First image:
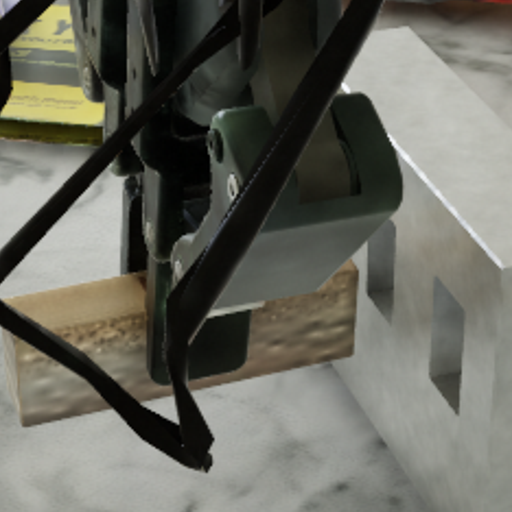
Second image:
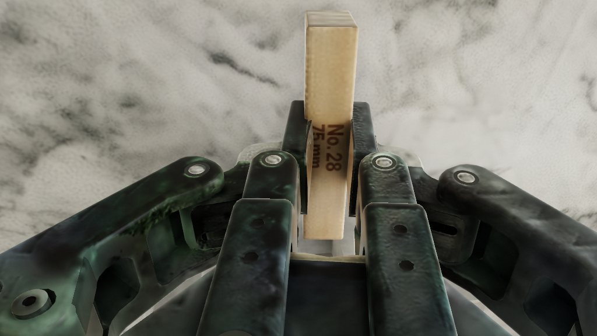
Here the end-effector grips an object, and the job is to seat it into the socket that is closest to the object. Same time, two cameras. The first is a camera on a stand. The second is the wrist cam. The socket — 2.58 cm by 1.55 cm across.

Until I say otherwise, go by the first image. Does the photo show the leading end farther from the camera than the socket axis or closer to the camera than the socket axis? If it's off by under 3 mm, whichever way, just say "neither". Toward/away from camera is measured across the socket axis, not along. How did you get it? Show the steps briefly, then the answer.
The first image: leading end at (345, 294), socket at (380, 260)
The second image: leading end at (321, 219), socket at (320, 248)
Let g be the gap along the axis, d the offset away from the first image's camera, and s the offset downward in the first image
s ≈ 6.1 mm
In the first image it looks 8.9 mm out along the axis: 0.94 g + 0.34 d = 8.9
In the second image it looks -0.5 mm across the axis (right is positive): 0.7 d - 0.72 s = -0.5
Solving: g = 7.5 mm, d = 5.6 mm
Answer: Farther

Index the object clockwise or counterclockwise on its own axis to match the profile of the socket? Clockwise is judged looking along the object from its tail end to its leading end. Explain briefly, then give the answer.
Across its leading end, its midline runs from (343, 337) to (348, 250)
Matched to the socket, that would run from (345, 341) to (345, 246)
So it's rolled about 8° clockwise
Answer: Counterclockwise

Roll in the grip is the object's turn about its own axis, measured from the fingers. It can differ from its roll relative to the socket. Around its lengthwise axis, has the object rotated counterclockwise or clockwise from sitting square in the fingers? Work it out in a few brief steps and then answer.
Across its leading end, its midline runs from (343, 337) to (348, 250)
Square in the fingers, that would run from (341, 335) to (349, 252)
So it's rolled about 4° counterclockwise
Answer: Counterclockwise

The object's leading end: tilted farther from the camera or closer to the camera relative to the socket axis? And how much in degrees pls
Closer, 1 deg
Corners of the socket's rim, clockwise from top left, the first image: (369, 193), (396, 226), (392, 328), (366, 293)
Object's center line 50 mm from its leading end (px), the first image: (126, 340)
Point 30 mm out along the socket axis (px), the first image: (250, 283)
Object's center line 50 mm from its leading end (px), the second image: (326, 96)
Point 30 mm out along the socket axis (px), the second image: (324, 182)
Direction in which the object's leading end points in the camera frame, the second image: [-0.01, 0.86, 0.50]
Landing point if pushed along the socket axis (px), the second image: (320, 234)
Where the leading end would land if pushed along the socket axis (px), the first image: (377, 289)
